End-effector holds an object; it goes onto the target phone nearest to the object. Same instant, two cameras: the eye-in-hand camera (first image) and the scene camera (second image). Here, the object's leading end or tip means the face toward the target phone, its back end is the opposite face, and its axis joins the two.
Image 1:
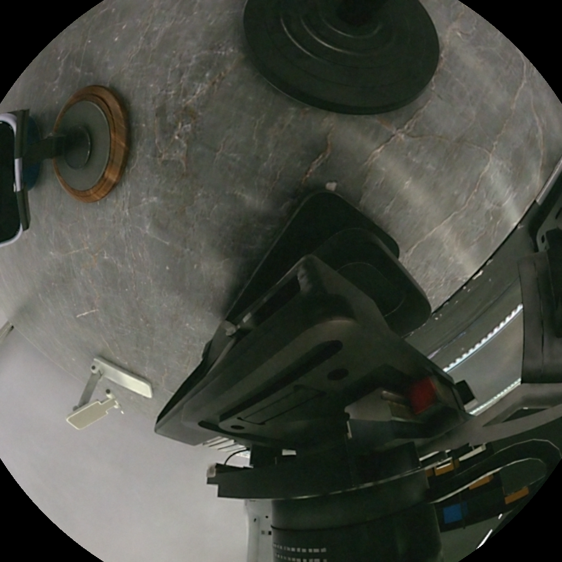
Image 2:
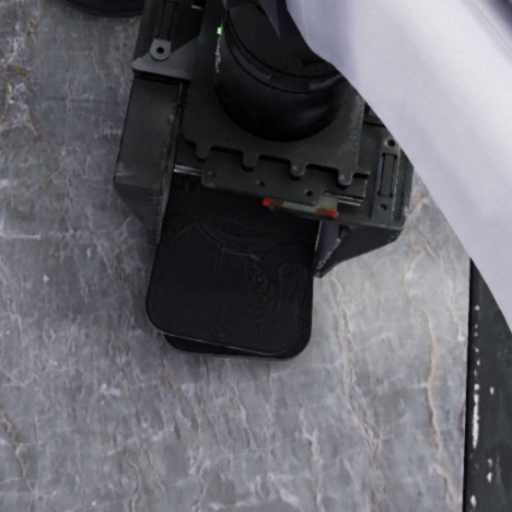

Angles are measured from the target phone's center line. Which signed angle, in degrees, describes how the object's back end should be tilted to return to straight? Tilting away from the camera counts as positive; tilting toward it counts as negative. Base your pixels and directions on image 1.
-8°
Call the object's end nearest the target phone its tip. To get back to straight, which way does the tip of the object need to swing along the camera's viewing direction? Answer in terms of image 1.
Away from the camera
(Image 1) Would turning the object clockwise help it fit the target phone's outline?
No.
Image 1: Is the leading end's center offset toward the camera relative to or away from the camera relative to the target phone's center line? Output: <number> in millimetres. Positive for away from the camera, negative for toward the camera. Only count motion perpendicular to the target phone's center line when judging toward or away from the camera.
0.6
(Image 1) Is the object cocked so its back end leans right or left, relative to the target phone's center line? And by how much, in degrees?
left, 3°
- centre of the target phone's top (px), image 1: (299, 302)
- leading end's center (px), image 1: (298, 333)
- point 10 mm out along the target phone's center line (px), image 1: (299, 312)
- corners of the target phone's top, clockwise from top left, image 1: (320, 186), (406, 254), (285, 366), (216, 336)
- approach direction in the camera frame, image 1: [0.05, -0.57, 0.82]
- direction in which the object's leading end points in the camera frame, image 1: [0.09, -0.68, 0.72]
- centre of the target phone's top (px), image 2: (242, 208)
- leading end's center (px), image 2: (245, 193)
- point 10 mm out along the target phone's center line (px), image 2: (243, 202)
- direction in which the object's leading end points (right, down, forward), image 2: [-0.01, 0.14, 0.99]
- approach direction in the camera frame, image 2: [0.02, 0.28, 0.96]
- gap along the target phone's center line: 29.0 mm
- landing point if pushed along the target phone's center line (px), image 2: (242, 209)
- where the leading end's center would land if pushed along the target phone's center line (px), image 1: (298, 303)
